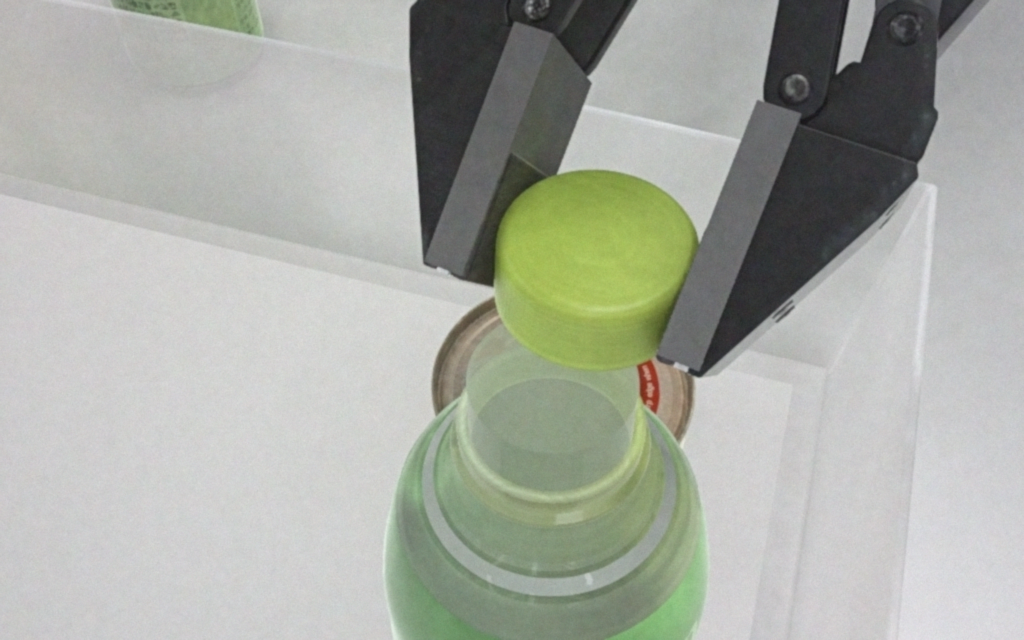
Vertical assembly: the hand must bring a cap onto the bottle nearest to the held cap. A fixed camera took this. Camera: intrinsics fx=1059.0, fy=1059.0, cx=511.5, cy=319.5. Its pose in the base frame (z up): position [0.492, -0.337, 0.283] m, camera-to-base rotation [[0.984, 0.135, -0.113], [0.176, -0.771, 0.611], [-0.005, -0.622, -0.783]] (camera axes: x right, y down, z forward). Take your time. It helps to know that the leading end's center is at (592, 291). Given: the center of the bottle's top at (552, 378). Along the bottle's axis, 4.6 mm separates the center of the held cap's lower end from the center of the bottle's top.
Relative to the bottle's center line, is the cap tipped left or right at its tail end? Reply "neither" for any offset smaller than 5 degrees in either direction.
neither
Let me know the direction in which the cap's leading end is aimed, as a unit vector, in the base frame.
[-0.02, 0.00, -1.00]
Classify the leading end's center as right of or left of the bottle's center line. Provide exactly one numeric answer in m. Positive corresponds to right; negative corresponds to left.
0.005
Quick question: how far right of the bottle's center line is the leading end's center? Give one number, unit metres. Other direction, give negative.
0.005
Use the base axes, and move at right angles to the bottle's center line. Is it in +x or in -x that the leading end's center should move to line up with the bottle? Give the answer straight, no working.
-x
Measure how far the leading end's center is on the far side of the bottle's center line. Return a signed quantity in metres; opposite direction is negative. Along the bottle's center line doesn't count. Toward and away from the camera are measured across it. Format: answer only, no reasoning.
0.014
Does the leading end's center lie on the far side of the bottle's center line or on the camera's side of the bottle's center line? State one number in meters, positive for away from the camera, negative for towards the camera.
0.014
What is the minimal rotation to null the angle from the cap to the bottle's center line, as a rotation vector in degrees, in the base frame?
[0, -1, 0]
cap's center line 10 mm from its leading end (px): (597, 246)
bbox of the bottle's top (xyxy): [466, 311, 639, 453]
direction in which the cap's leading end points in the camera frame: [-0.01, 0.62, 0.79]
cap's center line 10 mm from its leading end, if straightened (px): (596, 246)
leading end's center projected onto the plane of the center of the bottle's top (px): (591, 310)
